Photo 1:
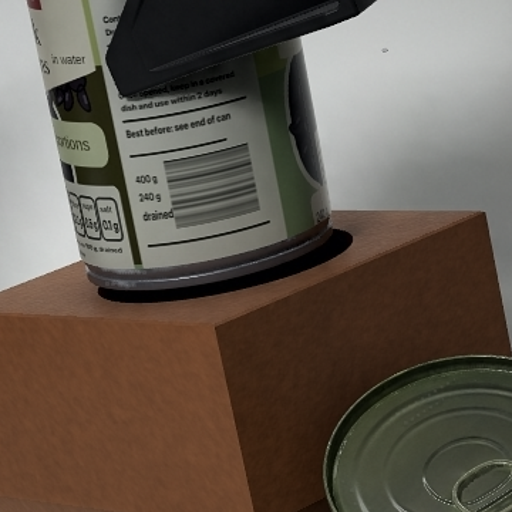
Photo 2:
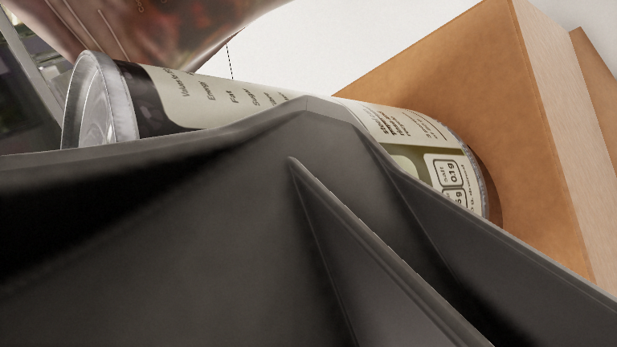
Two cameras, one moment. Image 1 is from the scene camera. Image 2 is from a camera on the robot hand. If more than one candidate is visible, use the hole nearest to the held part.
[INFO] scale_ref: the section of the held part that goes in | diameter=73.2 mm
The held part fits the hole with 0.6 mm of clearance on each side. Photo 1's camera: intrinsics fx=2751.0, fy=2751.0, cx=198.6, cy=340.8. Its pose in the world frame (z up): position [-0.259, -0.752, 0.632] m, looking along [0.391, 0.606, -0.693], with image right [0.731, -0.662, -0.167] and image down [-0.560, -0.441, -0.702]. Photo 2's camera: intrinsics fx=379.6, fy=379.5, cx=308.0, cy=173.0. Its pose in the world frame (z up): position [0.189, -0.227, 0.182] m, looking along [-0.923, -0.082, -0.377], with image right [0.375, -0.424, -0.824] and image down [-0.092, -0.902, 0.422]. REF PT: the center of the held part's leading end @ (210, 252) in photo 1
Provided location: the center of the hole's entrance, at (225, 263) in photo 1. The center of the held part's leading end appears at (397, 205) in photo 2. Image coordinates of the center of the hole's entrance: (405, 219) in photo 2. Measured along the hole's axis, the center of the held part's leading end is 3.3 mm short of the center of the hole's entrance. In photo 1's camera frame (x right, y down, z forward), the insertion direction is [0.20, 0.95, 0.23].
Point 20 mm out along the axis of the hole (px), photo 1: (210, 196)
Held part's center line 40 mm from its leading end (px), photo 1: (183, 117)
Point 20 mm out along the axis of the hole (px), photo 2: (370, 221)
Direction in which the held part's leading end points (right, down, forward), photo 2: [0.78, 0.00, 0.63]
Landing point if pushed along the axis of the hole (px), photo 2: (402, 205)
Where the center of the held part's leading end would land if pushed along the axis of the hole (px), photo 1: (212, 263)
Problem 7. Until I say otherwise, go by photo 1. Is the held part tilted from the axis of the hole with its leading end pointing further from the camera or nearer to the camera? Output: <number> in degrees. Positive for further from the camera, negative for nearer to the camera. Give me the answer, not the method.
1.9
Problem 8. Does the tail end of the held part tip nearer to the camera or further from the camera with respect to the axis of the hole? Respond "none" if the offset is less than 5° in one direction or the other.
none
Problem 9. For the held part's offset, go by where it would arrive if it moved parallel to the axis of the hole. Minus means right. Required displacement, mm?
-4 mm
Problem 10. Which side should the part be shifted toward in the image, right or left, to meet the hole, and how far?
Right, 4 mm
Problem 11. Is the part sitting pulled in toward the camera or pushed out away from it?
Pushed out away from the camera, 4 mm.
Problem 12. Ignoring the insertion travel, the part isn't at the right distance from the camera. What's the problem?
It's too far from the camera.
